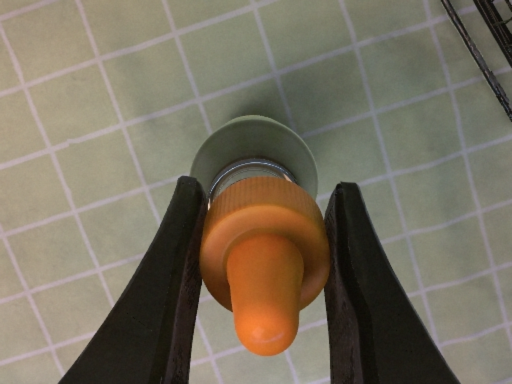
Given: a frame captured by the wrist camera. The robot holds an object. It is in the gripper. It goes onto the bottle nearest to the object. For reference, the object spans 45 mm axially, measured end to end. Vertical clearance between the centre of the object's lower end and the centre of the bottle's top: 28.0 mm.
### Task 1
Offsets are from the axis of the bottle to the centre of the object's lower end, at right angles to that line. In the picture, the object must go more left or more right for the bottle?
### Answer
More left

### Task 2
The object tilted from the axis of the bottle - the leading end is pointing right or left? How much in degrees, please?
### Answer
1° right

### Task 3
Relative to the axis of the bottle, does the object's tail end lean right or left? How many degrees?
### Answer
1° left

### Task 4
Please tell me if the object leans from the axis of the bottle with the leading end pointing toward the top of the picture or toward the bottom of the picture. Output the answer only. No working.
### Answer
Up

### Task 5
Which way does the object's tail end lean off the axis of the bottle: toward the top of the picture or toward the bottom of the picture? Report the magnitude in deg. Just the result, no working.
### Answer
10° down

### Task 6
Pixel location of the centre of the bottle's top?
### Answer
[254, 209]

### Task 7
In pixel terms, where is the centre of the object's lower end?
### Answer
[264, 232]

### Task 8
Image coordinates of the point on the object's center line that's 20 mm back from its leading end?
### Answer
[265, 270]

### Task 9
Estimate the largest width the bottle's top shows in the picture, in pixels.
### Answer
81

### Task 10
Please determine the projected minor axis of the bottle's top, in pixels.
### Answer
79

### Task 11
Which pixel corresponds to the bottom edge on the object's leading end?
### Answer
[263, 284]

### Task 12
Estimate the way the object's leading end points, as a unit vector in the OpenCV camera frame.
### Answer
[0.00, -0.34, 0.94]

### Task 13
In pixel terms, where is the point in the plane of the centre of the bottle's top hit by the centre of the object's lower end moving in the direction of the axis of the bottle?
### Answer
[261, 209]
